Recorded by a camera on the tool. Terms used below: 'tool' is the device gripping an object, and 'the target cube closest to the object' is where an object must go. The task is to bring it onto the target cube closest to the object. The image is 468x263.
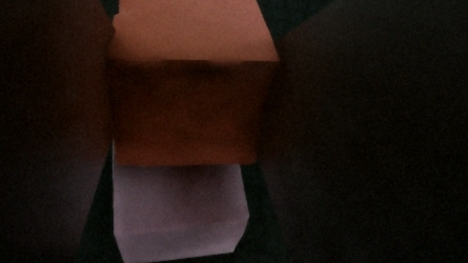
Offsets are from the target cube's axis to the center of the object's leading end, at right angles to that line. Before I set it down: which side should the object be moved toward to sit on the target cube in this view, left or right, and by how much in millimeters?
Left, 2 millimeters

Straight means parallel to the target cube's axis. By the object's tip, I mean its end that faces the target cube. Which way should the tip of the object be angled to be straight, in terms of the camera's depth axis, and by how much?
Away from the camera, 14°

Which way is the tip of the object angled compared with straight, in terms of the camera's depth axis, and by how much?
Toward the camera, 14°

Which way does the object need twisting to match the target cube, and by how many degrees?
Counterclockwise, 5°

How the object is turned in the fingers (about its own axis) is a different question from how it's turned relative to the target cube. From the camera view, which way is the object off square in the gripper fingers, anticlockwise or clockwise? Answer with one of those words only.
anticlockwise

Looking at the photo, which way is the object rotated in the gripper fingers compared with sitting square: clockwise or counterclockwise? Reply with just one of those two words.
counterclockwise

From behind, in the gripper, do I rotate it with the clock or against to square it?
with

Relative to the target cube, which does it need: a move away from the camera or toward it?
toward

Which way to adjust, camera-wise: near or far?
Near.
